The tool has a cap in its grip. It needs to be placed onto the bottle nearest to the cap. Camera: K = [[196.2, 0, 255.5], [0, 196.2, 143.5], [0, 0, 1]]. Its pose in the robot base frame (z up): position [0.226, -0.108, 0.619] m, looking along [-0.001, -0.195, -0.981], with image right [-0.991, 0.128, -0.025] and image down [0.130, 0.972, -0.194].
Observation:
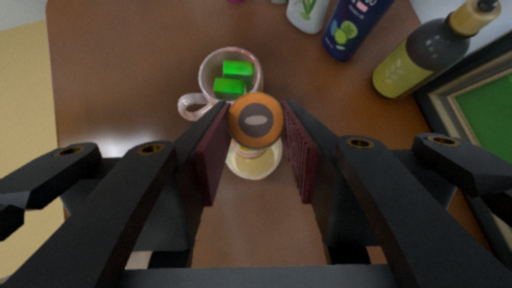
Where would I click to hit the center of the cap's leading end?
(256, 124)
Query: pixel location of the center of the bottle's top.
(249, 138)
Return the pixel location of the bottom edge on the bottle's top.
(249, 157)
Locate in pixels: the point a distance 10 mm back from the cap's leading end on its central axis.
(256, 121)
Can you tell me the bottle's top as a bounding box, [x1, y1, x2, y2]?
[230, 120, 268, 157]
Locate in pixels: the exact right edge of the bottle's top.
(269, 138)
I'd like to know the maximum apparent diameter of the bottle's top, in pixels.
38 px
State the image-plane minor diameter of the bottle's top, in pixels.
36 px
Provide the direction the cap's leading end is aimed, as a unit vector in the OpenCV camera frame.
[0.01, 0.06, 1.00]
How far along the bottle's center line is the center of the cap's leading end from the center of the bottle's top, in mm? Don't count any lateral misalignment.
Hard to tell from nearly end-on: about 42 to 60 mm. A side view would settle it.
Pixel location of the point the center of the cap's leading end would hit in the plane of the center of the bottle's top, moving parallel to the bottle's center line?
(257, 141)
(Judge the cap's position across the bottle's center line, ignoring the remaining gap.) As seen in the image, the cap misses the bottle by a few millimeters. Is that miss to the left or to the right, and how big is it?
To the right, 7 mm
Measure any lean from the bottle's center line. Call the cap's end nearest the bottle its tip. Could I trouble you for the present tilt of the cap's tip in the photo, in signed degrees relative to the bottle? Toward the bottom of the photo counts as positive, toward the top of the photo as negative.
-7°
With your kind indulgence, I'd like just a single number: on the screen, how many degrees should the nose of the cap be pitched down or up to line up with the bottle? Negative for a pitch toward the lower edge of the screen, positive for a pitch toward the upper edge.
-7°
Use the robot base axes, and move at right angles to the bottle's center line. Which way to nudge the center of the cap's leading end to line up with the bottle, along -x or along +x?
+x
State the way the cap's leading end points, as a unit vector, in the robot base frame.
[0.00, -0.13, -0.99]
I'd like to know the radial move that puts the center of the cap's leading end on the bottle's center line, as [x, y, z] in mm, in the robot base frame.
[6.4, -3.6, 0.0]
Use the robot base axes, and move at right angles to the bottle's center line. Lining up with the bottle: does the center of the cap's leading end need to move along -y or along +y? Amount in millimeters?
-y, 4 mm
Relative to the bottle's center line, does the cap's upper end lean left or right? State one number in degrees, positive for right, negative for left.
+1
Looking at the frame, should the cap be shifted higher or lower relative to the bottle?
Higher
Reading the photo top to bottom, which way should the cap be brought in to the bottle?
Toward the top
